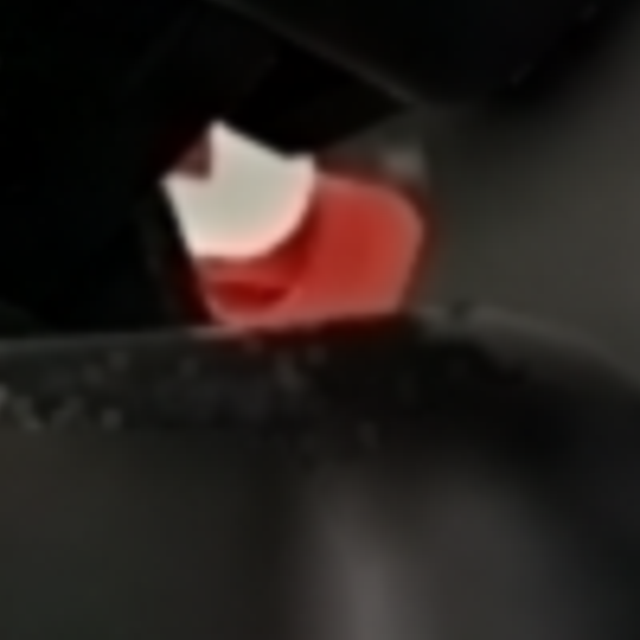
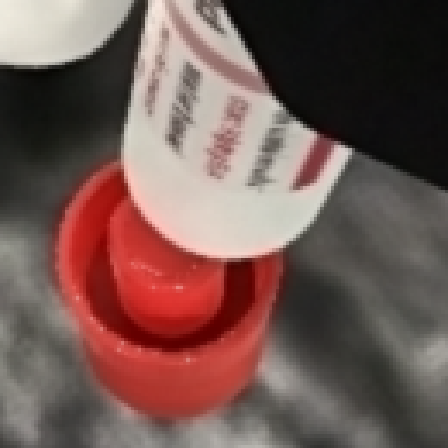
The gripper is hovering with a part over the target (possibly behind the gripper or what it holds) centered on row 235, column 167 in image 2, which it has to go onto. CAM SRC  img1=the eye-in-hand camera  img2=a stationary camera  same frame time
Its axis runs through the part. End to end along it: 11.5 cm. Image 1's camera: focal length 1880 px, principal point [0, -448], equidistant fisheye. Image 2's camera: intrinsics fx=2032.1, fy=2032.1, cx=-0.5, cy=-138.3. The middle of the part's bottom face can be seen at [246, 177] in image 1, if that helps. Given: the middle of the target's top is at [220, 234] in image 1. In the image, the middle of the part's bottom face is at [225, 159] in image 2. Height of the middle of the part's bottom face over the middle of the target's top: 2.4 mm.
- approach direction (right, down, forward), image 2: [0.09, 0.48, 0.87]
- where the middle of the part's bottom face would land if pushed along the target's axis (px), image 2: [225, 169]
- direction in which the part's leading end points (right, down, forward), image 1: [0.64, 0.35, 0.68]
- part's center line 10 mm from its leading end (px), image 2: [239, 120]

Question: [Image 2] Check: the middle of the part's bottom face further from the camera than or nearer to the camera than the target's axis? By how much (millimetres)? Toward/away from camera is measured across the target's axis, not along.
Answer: 5.5 mm further

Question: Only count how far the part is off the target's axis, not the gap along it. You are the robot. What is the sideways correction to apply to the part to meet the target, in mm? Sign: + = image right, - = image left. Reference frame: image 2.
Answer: -4.8 mm
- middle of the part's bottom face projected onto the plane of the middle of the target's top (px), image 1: [260, 181]

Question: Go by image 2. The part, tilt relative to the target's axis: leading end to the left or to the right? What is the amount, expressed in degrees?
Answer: 6 degrees left

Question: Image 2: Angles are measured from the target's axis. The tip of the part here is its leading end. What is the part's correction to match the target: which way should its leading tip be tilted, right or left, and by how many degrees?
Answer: Right, 6 degrees
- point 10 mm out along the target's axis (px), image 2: [165, 193]
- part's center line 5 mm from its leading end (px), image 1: [219, 173]
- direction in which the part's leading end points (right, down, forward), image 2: [-0.01, 0.43, 0.90]
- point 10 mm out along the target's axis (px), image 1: [158, 222]

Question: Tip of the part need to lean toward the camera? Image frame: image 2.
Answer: Yes

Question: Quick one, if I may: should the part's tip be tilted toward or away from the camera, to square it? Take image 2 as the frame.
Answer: Toward

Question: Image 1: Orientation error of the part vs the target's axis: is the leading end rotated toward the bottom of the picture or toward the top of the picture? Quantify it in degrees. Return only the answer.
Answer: 2 degrees up
